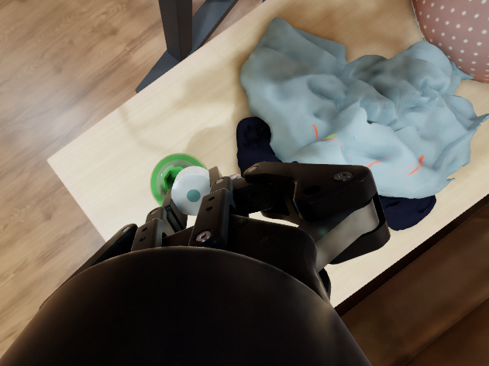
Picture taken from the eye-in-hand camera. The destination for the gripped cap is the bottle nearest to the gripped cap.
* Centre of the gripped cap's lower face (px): (194,185)
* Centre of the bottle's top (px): (176,181)
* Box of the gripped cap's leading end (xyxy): [174, 165, 214, 203]
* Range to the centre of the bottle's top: 18.8 cm
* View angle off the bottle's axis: 4°
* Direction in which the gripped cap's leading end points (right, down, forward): [0.05, -0.33, 0.94]
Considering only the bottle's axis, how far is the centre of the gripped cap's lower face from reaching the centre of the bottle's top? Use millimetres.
Unclear from nearly end-on: about 4 to 24 mm. A side view would settle it.
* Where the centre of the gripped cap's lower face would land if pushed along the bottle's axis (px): (194,185)
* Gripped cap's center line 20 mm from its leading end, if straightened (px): (195,184)
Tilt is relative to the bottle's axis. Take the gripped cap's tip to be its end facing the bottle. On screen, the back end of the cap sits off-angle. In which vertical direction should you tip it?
Up
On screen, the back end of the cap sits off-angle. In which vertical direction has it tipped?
Down
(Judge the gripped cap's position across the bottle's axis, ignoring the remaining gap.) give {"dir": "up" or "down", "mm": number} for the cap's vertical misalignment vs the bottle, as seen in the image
{"dir": "down", "mm": 3.7}
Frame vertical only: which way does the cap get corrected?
Toward the top
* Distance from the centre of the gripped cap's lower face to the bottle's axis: 14.7 mm
